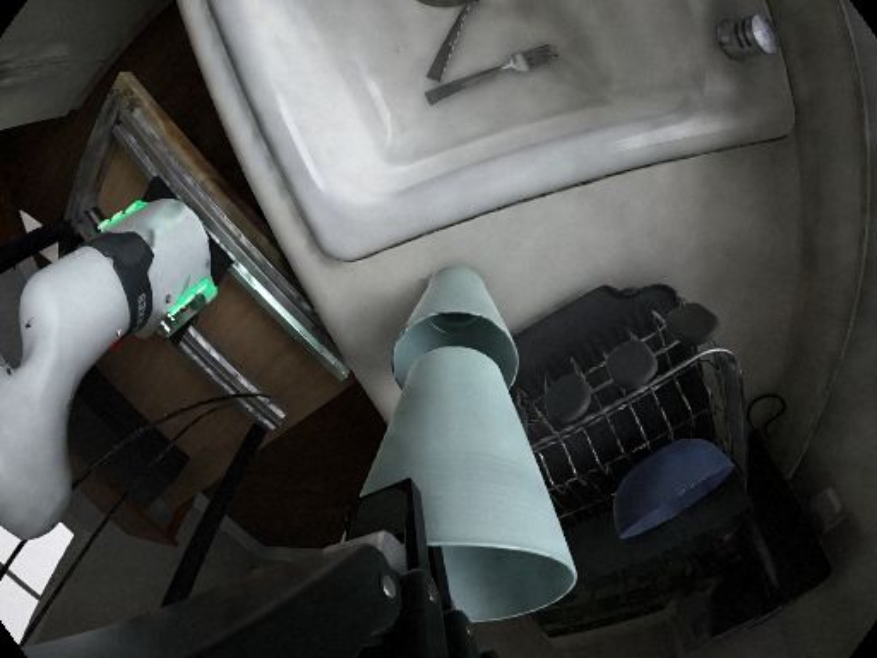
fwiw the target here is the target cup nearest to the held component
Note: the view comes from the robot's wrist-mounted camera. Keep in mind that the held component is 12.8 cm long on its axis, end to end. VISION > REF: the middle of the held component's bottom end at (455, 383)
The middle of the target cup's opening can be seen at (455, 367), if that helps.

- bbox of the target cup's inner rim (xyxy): [393, 312, 516, 412]
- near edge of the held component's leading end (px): (456, 344)
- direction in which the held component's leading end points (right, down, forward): [0.04, -0.49, 0.87]
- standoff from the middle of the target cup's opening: 31 mm
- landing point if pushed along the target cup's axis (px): (456, 354)
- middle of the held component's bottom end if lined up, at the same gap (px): (454, 397)

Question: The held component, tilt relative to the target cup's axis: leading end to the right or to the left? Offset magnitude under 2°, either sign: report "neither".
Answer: neither

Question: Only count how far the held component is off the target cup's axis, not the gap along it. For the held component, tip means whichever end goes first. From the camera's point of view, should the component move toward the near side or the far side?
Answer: Toward the far side.

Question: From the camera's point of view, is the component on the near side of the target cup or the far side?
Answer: The near side.
